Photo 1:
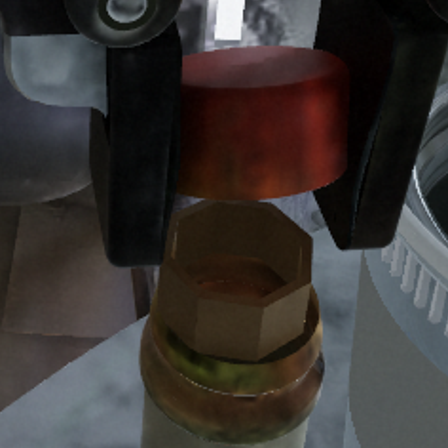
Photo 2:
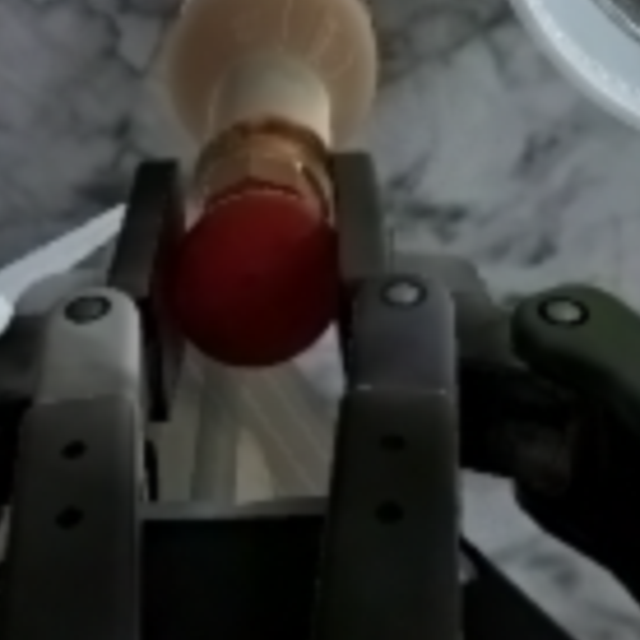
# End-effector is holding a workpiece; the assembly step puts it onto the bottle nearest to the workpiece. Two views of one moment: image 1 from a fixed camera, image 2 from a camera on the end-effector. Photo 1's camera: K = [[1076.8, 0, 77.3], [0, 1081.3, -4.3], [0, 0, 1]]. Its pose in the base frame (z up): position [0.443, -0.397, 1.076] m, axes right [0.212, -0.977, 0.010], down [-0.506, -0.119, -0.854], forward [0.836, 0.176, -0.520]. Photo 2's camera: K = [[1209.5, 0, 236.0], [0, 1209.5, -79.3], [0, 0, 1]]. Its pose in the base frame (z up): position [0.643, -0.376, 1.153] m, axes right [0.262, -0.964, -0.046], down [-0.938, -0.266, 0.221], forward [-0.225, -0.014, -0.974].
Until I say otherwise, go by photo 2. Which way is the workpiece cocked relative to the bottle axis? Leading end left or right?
Right
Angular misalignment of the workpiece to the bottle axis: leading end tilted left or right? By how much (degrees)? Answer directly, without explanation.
Right, 4.2 deg
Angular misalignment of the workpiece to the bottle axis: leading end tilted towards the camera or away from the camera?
Away
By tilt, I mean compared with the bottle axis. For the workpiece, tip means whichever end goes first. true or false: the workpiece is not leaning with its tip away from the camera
false
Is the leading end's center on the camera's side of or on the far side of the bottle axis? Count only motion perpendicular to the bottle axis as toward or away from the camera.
Camera's side
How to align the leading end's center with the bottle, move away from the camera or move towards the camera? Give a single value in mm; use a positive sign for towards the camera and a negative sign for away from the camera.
-1.0
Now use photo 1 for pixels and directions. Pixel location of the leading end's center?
(249, 166)
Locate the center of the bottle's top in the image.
(236, 248)
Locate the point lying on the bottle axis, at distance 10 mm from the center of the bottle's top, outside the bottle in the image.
(243, 190)
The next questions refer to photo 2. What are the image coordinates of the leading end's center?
(258, 271)
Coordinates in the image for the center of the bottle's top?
(257, 236)
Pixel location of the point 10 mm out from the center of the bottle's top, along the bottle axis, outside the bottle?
(255, 267)
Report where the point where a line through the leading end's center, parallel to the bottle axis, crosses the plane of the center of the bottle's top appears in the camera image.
(260, 231)
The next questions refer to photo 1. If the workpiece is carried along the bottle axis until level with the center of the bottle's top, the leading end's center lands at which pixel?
(240, 242)
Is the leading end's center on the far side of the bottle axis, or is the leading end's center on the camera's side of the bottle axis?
Far side
